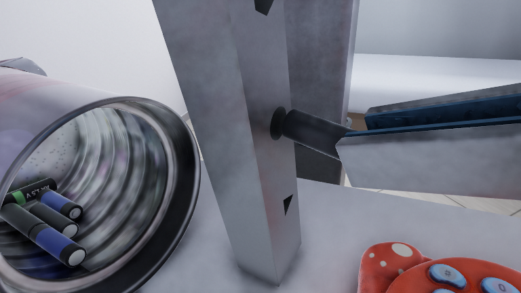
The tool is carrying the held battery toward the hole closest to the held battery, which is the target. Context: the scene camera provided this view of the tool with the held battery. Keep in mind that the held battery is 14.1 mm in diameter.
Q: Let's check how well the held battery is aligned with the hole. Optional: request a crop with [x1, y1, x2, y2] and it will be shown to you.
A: [250, 40, 380, 170]
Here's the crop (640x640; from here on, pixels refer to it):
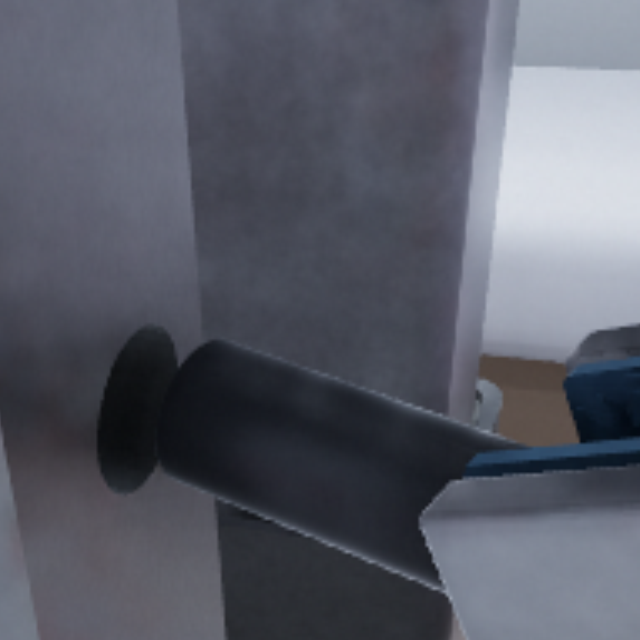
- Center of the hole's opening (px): [139, 410]
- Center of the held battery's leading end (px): [182, 403]
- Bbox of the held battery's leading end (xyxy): [141, 335, 221, 469]
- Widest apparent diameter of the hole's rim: 174 px
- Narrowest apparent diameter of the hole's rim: 74 px
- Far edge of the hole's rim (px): [174, 417]
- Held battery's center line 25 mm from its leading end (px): [422, 495]
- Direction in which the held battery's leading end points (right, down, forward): [-0.79, -0.36, 0.50]
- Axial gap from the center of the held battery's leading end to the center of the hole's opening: 2.9 mm
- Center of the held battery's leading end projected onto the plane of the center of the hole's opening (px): [155, 397]
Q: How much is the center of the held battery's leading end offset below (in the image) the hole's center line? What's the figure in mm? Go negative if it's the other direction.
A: -1.5
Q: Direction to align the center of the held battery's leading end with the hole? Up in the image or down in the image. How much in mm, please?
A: Down, 1.5 mm
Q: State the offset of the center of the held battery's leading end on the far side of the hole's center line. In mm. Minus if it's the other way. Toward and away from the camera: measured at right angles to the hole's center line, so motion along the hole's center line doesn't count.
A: 3.0
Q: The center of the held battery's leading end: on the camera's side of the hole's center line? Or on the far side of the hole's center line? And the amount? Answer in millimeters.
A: Far side, 3.0 mm
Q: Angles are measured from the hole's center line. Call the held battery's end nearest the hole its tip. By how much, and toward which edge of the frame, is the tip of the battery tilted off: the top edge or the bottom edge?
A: 8° toward the top edge
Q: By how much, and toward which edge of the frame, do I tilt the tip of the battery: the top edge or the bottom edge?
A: 8° toward the bottom edge
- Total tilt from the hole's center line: 9°
